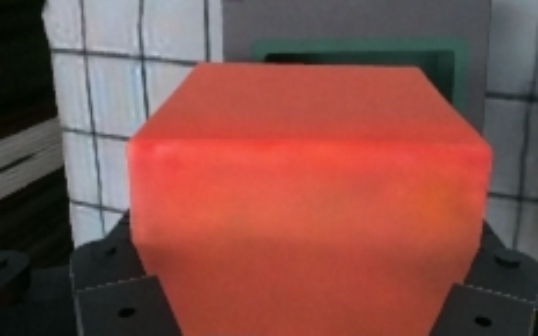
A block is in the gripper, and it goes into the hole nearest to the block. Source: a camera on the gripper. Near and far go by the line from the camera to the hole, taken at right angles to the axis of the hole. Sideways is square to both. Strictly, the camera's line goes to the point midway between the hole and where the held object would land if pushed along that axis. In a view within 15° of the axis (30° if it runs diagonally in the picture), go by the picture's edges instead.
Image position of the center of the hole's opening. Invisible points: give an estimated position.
(360, 145)
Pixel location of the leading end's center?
(305, 166)
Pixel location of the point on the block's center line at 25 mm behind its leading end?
(304, 203)
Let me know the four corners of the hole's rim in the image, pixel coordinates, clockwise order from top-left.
(264, 53), (455, 49), (445, 227), (267, 238)
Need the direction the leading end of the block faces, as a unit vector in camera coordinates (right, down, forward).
[0.02, -0.28, 0.96]
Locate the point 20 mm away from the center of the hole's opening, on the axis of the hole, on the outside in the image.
(373, 162)
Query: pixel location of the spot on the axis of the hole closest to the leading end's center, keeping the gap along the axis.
(375, 165)
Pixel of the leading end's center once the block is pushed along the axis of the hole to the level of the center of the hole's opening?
(296, 146)
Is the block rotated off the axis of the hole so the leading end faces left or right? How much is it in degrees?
9° right
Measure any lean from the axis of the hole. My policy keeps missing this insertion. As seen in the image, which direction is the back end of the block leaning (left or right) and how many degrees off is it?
Left, 9 degrees
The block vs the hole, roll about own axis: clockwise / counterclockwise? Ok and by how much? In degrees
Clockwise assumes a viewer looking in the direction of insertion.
1° clockwise
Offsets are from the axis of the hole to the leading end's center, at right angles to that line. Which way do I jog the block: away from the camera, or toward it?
away
